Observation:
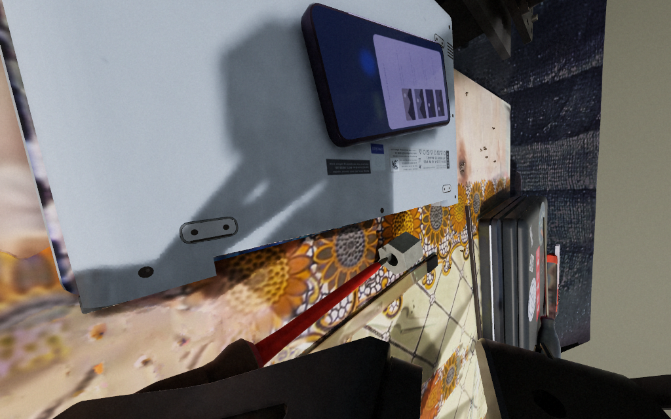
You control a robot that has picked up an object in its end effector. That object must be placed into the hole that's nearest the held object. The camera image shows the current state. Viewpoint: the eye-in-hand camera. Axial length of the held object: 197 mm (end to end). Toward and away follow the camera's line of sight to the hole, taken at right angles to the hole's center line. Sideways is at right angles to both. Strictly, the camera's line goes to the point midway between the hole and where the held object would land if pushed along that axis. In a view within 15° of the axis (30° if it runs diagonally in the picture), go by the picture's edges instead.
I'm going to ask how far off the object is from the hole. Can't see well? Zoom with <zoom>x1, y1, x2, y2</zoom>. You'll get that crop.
<zoom>340, 210, 440, 310</zoom>
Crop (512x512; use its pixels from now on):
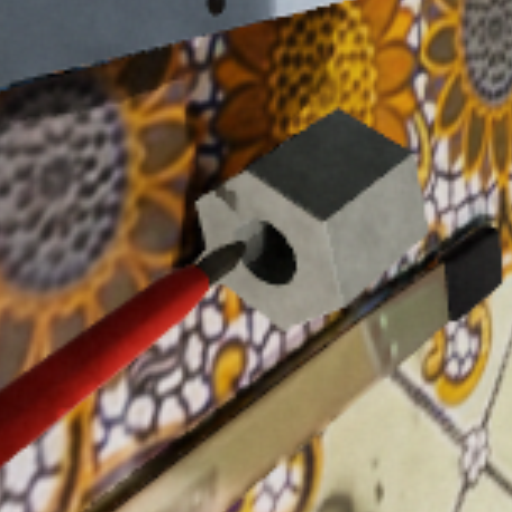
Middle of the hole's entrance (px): (264, 251)
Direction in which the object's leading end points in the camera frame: [0.69, -0.19, 0.69]
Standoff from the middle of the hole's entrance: 4 mm
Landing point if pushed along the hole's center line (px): (261, 231)
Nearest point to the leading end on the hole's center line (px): (247, 264)
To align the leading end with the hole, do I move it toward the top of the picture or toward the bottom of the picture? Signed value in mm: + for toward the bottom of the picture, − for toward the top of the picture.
+3
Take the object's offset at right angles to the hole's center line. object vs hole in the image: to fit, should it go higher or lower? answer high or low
low
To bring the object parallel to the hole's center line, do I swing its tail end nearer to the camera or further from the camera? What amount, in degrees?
Further, 10 degrees
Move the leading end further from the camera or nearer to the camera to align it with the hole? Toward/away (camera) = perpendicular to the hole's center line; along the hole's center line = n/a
Further
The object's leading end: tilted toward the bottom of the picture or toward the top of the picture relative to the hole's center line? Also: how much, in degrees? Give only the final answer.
Down, 1 degree
